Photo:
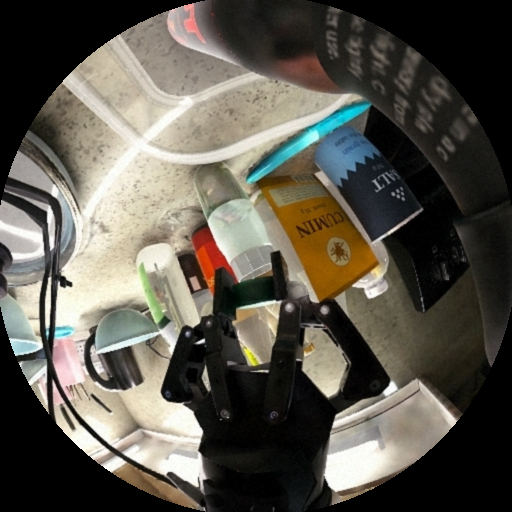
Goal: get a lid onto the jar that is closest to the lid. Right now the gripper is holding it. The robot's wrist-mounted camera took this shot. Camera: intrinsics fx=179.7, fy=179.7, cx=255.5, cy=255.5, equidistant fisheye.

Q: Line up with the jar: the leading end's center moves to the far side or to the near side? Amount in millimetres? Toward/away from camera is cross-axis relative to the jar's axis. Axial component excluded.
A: Hard to tell from this view: probably between 9 mm to the near side and 12 mm to the far side. A closer look or another angle would help.

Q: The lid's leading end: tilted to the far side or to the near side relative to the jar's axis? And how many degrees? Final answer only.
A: far side, 6 degrees

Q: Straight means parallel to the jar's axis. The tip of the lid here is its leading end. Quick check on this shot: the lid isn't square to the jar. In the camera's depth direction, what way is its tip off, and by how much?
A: Away from the camera, 6°

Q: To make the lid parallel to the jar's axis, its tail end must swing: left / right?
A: right

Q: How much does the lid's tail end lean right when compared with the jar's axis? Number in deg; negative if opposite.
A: -14
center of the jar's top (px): (259, 272)
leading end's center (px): (257, 283)
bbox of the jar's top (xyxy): [238, 260, 279, 282]
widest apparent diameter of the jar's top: 46 px
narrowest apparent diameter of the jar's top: 7 px
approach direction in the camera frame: [-0.44, -0.86, 0.24]
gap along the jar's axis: 6 mm
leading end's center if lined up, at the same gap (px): (262, 279)
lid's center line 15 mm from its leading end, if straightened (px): (265, 299)
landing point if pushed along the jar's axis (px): (253, 276)
